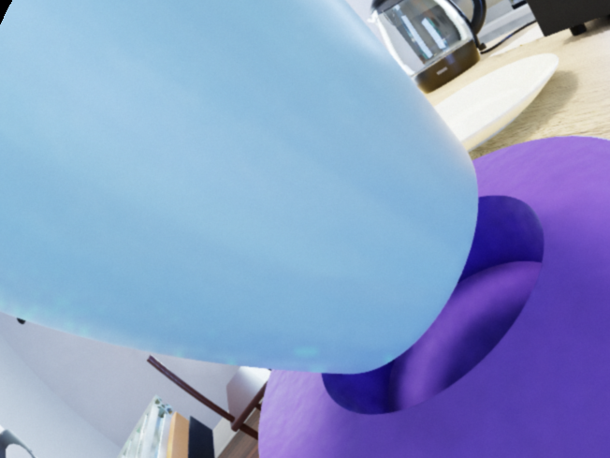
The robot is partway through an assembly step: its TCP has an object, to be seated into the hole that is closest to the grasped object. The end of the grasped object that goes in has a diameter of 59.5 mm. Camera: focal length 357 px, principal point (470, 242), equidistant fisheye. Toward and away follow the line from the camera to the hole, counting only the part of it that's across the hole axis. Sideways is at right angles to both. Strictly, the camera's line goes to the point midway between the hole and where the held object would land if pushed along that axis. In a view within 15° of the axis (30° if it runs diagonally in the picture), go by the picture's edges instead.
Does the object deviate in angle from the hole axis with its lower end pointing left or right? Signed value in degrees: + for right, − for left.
+16.8

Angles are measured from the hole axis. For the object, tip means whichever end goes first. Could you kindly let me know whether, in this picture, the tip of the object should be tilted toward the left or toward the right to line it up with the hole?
The tip should be tilted toward the left.
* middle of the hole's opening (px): (416, 287)
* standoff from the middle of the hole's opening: 13.5 mm
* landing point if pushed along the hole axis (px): (417, 287)
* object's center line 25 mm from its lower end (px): (272, 188)

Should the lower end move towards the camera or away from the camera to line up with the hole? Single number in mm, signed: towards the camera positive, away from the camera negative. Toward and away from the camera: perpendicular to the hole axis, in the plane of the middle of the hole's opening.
-0.3
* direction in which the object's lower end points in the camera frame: [0.59, 0.39, 0.71]

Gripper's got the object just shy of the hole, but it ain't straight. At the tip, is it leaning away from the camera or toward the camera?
Away
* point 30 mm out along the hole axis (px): (323, 185)
